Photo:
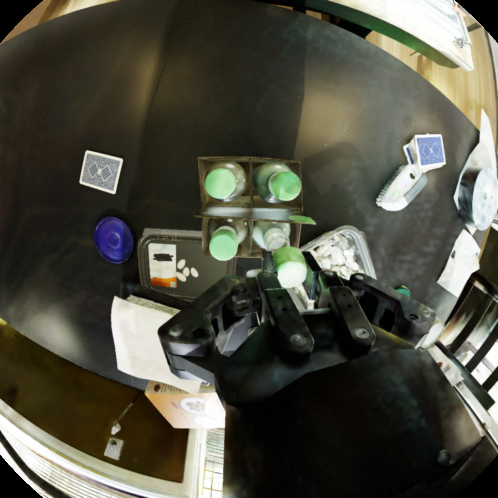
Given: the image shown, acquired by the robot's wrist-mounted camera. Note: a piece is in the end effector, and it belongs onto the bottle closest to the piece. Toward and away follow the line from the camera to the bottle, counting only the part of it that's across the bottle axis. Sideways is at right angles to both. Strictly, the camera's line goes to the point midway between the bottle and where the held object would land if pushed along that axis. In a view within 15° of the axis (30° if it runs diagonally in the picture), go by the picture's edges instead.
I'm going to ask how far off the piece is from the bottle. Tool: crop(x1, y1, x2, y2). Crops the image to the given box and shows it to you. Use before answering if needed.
crop(240, 210, 340, 310)
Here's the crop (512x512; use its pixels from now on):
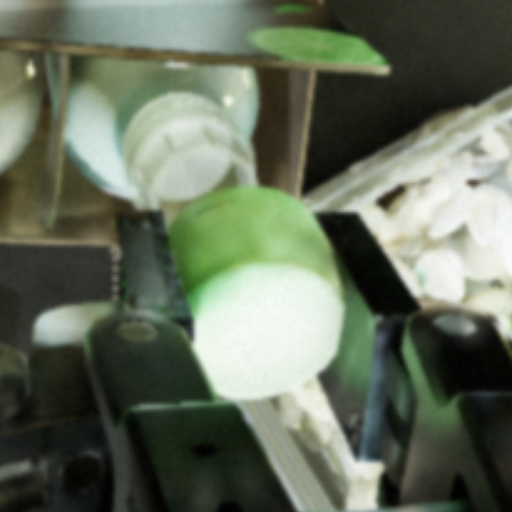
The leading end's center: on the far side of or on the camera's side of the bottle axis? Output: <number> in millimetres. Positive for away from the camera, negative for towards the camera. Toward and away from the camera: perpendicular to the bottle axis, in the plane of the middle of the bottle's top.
-3
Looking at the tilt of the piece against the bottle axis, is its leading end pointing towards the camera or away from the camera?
towards
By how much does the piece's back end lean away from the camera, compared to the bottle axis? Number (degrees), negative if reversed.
12
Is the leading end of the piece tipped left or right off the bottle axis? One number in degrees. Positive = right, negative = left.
7
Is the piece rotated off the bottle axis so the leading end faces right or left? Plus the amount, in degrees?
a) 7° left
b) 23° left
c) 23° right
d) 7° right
d
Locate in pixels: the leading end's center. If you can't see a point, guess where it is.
(240, 257)
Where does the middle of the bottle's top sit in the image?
(204, 198)
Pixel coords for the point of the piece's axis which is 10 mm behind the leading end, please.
(251, 299)
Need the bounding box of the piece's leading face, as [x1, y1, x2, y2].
[155, 185, 322, 323]
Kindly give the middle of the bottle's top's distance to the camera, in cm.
20.1 cm
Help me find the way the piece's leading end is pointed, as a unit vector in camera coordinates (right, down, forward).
[-0.02, -0.55, 0.84]
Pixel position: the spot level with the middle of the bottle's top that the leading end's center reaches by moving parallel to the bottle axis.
(202, 182)
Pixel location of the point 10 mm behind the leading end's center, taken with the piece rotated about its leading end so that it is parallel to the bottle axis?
(254, 284)
